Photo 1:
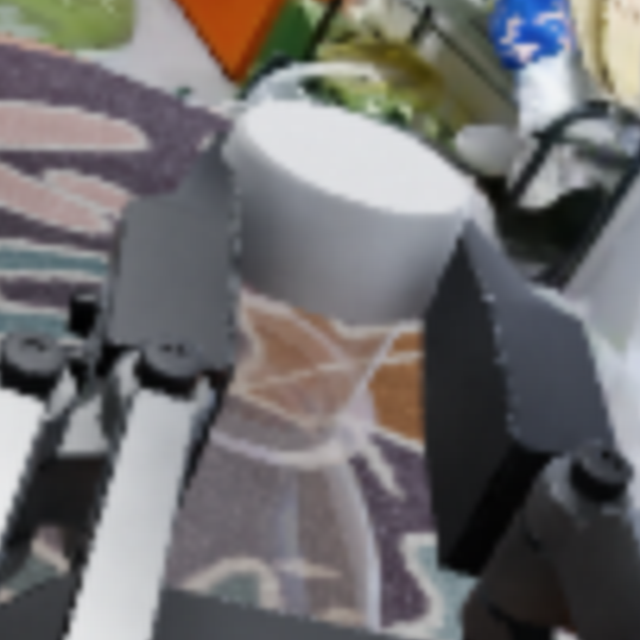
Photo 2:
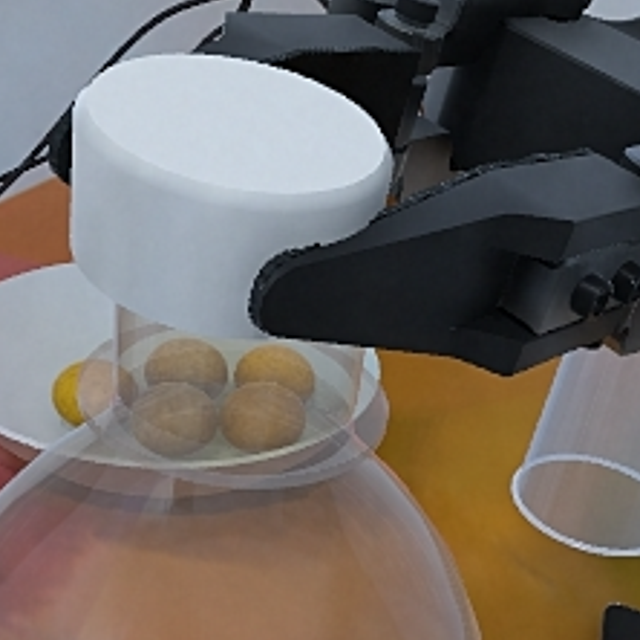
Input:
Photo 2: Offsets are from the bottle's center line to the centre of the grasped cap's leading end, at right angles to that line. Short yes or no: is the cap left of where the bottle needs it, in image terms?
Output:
Yes

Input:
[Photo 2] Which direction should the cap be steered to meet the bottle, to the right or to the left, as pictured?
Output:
It should be steered to the right.

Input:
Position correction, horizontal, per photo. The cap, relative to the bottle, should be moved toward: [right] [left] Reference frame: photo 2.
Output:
Right

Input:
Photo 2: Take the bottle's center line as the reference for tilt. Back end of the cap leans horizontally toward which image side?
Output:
Right

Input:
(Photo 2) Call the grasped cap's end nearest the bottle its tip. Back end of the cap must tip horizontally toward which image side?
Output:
Left

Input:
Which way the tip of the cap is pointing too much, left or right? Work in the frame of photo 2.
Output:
It points too much to the left.

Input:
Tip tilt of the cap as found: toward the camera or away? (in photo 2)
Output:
As found, the tip is tilted 6.8° away from the camera.

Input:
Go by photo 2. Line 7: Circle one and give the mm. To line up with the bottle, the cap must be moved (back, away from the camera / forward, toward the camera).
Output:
Back, away from the camera, 1.5 mm
